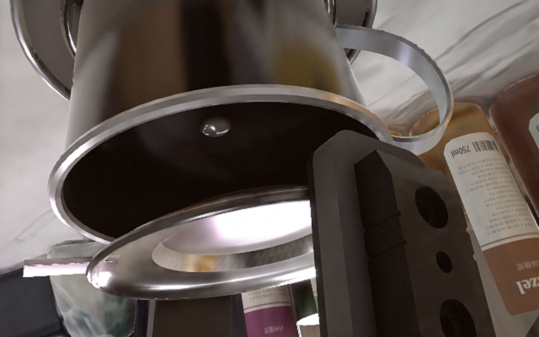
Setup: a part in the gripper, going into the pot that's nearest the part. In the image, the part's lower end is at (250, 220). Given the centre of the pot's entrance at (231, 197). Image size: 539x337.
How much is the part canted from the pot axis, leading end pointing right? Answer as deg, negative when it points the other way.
-1
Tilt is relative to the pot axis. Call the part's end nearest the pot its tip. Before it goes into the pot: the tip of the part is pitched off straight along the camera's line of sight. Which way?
Toward the lens
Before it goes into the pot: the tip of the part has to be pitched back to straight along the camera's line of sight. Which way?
Away from the lens
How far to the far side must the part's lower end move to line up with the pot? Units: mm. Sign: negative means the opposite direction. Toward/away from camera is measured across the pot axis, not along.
-6.6
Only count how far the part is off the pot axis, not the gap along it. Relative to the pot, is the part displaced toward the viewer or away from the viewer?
Away from the viewer
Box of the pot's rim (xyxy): [62, 103, 383, 251]
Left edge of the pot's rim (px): (73, 223)
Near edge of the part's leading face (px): (246, 183)
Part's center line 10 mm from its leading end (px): (257, 261)
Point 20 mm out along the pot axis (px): (244, 285)
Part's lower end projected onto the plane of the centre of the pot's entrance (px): (248, 206)
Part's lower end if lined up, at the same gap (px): (233, 211)
